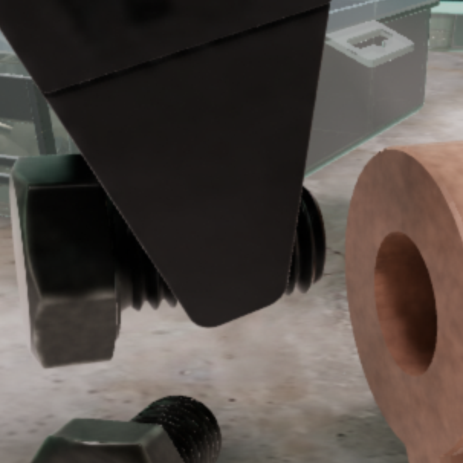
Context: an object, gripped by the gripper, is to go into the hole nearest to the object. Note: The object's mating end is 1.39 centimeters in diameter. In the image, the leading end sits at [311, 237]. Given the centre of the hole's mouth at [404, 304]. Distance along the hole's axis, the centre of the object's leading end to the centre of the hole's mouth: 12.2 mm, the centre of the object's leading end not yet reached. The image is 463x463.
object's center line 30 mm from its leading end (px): [56, 260]
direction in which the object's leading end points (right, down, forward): [0.90, -0.10, 0.43]
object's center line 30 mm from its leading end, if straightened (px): [59, 268]
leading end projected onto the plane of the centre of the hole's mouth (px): [399, 227]
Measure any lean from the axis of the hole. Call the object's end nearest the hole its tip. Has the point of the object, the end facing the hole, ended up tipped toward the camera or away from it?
Toward the camera
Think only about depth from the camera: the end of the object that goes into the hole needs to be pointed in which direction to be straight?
Away from the camera
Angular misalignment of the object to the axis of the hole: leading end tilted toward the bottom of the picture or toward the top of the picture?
down
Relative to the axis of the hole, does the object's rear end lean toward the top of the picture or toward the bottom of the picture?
up
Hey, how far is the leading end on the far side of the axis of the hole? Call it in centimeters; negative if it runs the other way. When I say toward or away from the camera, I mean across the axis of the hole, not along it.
-0.22
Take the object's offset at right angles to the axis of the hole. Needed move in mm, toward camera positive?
-2.2 mm
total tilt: 3.2 degrees
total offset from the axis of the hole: 1.04 cm
